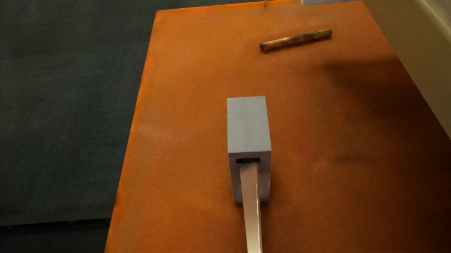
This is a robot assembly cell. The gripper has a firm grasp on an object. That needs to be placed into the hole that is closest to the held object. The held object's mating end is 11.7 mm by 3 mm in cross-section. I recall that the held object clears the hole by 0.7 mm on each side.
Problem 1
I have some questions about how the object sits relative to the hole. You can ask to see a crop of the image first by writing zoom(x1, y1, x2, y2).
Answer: zoom(210, 130, 310, 230)
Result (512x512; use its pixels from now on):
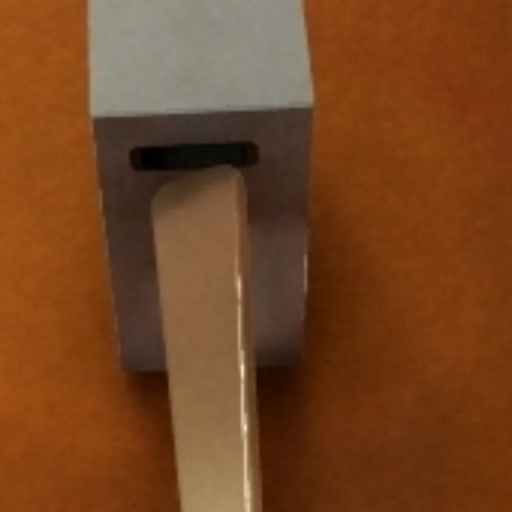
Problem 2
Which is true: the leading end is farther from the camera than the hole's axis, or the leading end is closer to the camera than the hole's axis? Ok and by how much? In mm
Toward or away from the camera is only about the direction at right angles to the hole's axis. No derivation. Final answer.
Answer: 0 mm
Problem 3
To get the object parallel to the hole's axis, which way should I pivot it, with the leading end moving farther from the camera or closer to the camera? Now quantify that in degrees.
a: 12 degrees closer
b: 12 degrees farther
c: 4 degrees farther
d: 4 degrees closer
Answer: a
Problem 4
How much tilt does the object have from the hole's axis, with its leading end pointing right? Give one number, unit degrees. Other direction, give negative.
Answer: -1
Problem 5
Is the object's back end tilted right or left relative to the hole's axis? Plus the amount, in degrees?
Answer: right, 1 degree
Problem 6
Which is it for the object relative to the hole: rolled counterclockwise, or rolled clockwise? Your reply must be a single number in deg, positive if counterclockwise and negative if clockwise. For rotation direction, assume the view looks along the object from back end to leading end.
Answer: 24
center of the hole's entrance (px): (194, 156)
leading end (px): (196, 179)
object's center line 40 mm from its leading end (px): (217, 447)
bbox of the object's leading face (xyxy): [151, 156, 242, 201]
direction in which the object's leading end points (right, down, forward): [0.00, -0.60, 0.80]
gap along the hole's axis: 3 mm
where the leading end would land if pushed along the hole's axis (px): (195, 157)
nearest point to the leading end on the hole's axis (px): (195, 178)
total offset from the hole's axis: 0 mm
